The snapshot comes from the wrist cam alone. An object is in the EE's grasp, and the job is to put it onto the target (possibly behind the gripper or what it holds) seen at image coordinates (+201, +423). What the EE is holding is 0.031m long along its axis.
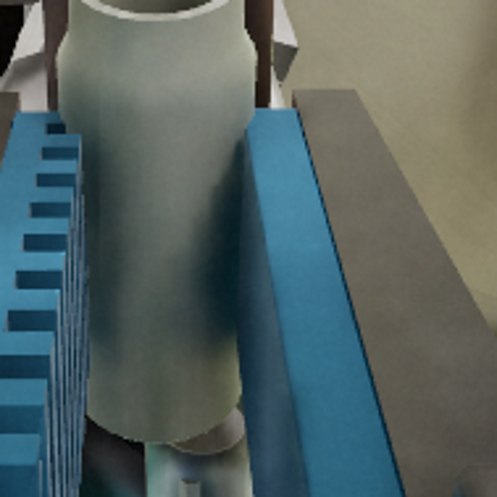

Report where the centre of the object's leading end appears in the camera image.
(158, 386)
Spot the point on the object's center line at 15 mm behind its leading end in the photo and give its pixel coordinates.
(156, 206)
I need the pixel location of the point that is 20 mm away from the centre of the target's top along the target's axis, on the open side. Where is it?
(204, 164)
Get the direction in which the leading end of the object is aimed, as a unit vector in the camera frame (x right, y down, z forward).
[0.02, 0.76, 0.65]
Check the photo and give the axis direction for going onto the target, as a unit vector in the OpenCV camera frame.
[0.02, 0.83, 0.56]
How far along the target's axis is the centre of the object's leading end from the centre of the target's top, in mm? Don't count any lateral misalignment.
3.1 mm
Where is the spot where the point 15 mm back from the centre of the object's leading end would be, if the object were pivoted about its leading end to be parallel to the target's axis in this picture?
(156, 191)
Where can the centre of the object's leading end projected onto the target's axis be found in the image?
(201, 387)
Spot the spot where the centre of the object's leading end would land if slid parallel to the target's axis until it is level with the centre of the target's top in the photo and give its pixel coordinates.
(158, 422)
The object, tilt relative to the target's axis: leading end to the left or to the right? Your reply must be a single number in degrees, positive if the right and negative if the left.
-0.2
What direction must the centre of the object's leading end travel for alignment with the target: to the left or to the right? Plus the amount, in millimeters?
2.9 mm right
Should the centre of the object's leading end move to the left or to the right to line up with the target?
right
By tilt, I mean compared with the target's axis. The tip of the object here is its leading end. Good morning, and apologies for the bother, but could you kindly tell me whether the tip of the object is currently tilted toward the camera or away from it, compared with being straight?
Away
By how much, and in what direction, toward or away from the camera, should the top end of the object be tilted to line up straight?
6.3° away from the camera
